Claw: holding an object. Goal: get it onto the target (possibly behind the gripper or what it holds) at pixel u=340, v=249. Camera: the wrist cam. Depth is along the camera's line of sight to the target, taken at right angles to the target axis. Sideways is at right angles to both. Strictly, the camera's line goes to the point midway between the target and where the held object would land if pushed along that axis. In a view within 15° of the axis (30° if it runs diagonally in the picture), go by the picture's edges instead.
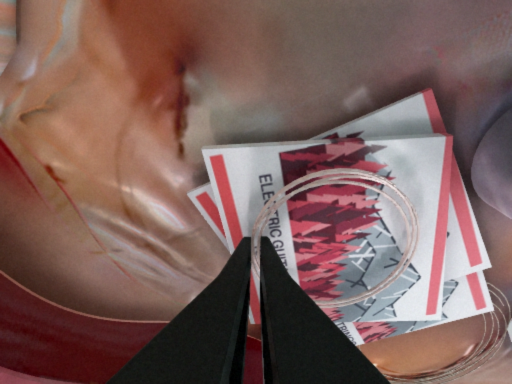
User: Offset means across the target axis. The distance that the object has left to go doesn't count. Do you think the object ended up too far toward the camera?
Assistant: Yes

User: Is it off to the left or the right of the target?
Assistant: left
